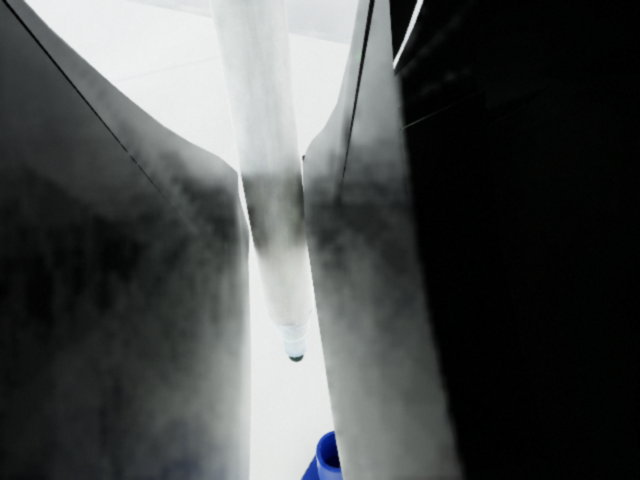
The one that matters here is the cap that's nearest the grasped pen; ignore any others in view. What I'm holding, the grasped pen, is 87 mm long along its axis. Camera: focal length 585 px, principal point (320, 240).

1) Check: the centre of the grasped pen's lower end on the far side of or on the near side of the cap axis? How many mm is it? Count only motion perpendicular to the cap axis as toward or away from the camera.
14.4 mm to the far side
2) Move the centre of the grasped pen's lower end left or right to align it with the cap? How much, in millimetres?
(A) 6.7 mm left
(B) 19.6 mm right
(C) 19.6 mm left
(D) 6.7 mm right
D
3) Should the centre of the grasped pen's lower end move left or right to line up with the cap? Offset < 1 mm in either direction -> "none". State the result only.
right
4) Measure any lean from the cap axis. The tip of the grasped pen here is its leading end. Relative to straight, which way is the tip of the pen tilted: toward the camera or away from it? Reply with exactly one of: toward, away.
toward
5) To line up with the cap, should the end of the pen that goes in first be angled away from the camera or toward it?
away
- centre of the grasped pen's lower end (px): (297, 358)
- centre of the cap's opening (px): (337, 450)
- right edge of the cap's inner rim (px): (355, 448)
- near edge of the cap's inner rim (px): (339, 467)
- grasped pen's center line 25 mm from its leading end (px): (285, 273)
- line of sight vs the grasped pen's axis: 37.6 degrees
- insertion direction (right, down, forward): [0.04, 0.70, 0.72]
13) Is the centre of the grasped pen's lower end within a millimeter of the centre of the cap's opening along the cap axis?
no
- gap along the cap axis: 13.5 mm
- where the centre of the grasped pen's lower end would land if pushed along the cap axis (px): (301, 391)
